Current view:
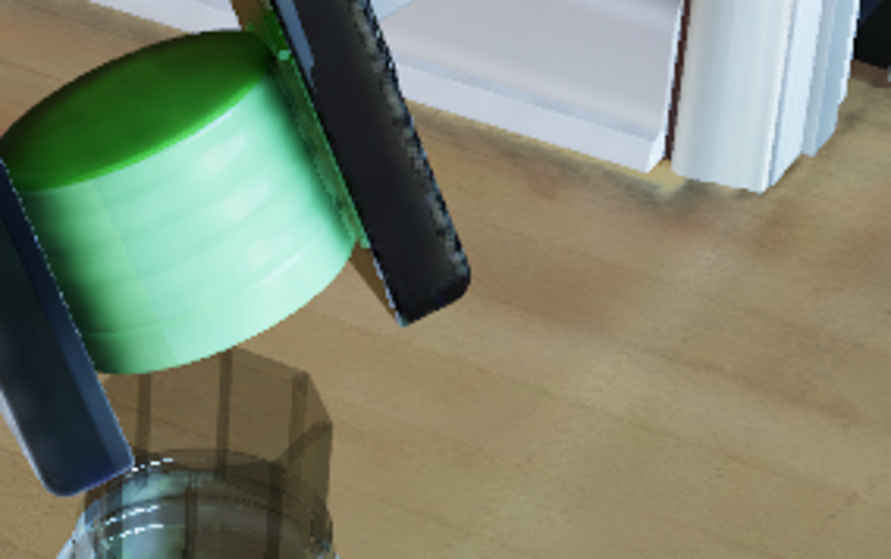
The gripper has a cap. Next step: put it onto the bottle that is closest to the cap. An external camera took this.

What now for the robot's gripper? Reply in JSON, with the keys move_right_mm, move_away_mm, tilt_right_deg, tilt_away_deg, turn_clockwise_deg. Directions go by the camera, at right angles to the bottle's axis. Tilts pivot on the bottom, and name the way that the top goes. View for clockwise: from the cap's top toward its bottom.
{"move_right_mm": 0.3, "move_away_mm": 0.2, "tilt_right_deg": 26, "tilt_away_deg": -8, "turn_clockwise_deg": 0}
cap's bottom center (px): (213, 290)
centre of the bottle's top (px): (210, 409)
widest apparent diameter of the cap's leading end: 313 px
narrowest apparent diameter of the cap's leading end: 116 px
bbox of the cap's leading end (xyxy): [70, 208, 357, 376]
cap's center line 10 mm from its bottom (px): (165, 186)
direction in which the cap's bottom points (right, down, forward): [0.38, 0.84, 0.40]
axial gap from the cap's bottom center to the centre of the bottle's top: 11.9 mm
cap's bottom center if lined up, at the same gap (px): (217, 289)
